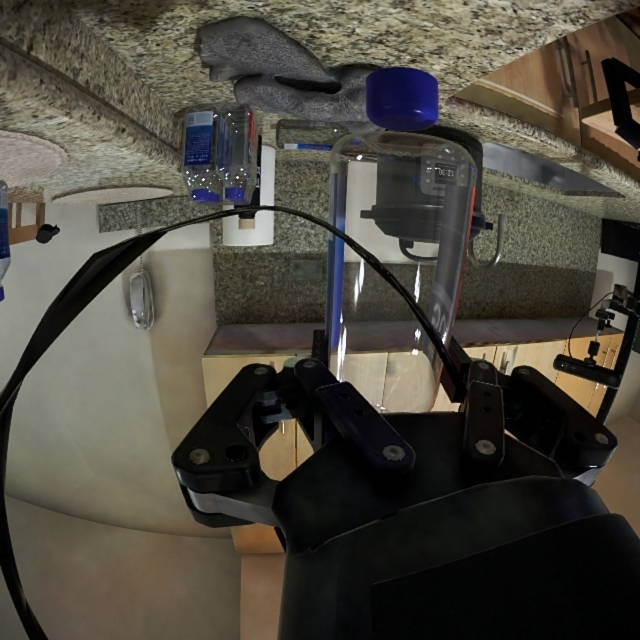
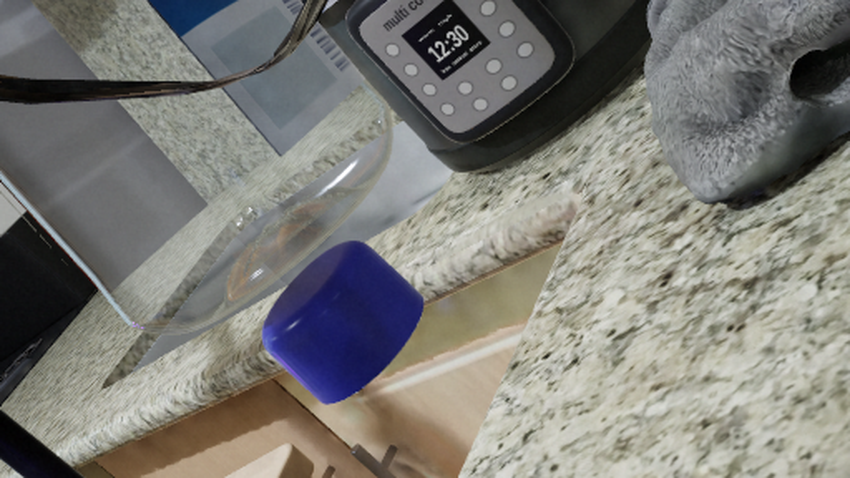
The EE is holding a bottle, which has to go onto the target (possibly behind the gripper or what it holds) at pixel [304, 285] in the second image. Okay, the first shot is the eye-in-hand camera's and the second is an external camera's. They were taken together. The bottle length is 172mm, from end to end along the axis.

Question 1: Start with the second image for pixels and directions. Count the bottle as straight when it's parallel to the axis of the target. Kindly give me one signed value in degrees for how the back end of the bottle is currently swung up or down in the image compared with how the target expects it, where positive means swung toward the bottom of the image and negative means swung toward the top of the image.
-6°
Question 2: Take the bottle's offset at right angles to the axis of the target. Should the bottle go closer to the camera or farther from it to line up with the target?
Closer
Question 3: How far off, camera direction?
7.2 mm too far from the camera.
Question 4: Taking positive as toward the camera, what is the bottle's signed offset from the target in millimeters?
-7.2 mm
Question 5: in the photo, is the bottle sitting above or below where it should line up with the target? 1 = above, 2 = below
1
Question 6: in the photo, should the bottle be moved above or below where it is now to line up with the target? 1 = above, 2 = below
2
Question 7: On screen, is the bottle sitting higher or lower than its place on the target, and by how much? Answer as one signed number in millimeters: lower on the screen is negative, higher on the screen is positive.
+4.2 mm
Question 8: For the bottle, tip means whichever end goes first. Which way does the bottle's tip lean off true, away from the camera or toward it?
Toward
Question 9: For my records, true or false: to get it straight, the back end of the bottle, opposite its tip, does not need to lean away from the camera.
True
